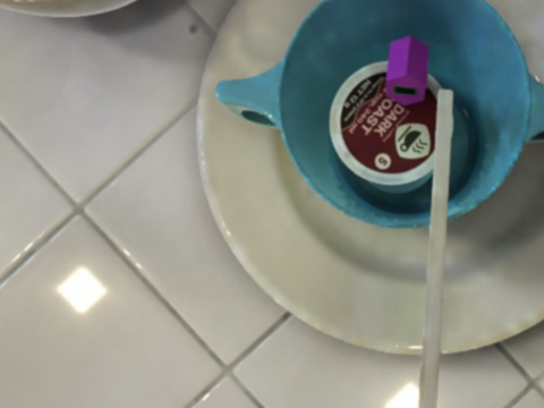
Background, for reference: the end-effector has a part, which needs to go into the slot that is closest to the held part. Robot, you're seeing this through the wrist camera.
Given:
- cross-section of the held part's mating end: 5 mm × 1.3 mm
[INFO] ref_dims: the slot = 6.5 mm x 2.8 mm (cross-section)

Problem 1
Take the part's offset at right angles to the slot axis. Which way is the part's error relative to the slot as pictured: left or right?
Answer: Right
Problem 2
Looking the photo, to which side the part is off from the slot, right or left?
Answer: Right
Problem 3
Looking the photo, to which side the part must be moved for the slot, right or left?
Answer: Left
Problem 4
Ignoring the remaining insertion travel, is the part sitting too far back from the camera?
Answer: No.
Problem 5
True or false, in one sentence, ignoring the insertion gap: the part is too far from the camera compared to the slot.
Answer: False, it is not too far from the camera.
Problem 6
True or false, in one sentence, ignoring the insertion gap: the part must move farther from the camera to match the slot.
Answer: True, it must move farther from the camera.
